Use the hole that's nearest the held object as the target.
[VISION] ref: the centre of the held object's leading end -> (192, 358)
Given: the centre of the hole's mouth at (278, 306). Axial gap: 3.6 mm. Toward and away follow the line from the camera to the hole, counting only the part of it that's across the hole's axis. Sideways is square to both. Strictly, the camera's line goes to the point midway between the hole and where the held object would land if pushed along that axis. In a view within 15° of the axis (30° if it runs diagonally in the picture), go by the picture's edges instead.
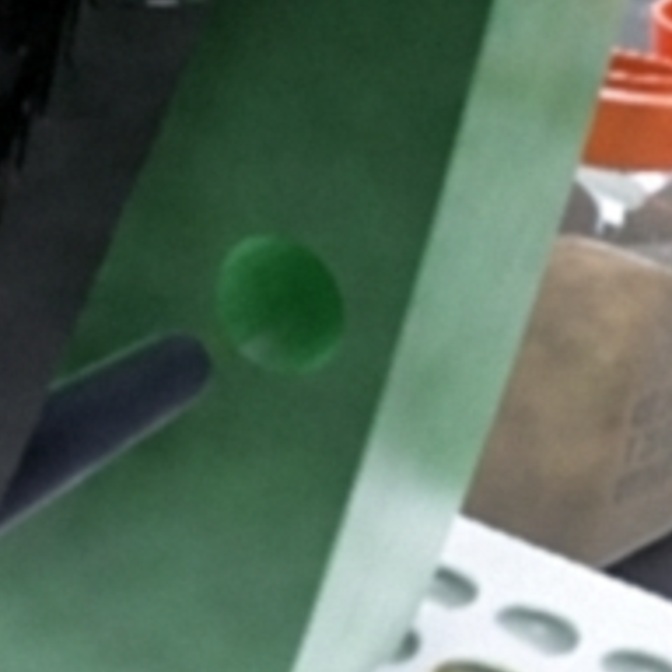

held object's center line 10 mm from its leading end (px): (94, 415)
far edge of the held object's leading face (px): (170, 372)
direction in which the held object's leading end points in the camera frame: [0.59, -0.29, 0.75]
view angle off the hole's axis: 33.8°
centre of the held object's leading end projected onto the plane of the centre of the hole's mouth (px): (220, 340)
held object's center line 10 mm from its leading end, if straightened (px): (103, 414)

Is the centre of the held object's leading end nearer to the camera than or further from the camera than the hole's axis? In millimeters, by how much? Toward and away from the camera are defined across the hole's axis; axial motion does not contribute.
5 mm further

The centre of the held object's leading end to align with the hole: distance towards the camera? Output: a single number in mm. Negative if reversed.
5

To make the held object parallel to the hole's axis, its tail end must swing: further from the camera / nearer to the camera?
nearer
